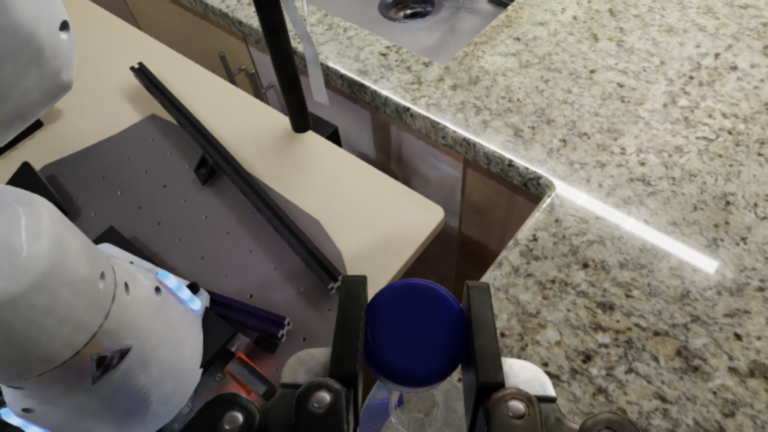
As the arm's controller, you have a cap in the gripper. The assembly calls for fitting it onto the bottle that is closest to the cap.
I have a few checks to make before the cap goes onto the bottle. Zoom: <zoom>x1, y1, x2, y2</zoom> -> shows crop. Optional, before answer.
<zoom>320, 202, 550, 432</zoom>
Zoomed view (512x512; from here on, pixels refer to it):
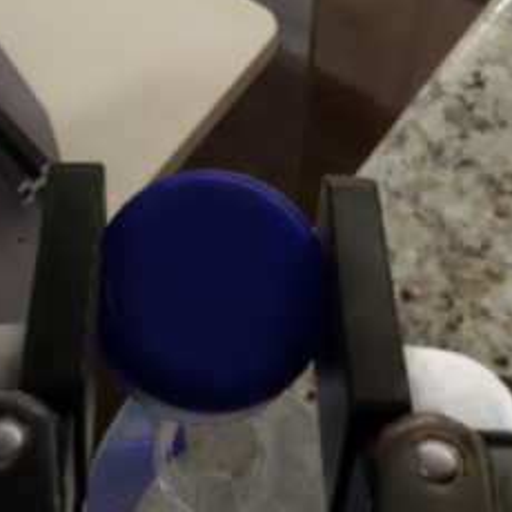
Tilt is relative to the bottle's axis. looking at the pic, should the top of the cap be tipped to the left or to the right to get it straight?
left
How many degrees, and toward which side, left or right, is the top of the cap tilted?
5 degrees, right
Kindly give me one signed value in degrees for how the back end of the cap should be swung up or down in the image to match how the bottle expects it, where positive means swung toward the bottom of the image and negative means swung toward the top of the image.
-9°
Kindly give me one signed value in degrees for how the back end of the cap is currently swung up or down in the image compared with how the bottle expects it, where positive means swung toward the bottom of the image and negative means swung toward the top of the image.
+9°
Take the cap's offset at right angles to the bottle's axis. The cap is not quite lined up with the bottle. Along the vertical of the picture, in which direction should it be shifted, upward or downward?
Upward
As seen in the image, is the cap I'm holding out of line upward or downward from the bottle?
downward
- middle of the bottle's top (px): (214, 435)
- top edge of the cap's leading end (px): (200, 210)
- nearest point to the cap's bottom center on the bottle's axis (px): (192, 234)
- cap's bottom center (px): (202, 315)
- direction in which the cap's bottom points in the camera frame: [0.00, 0.42, 0.91]
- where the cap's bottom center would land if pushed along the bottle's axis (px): (221, 491)
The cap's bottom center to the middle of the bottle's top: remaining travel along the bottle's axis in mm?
Hard to tell from nearly end-on: about 98 to 127 mm. A side view would settle it.
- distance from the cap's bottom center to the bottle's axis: 12.2 mm
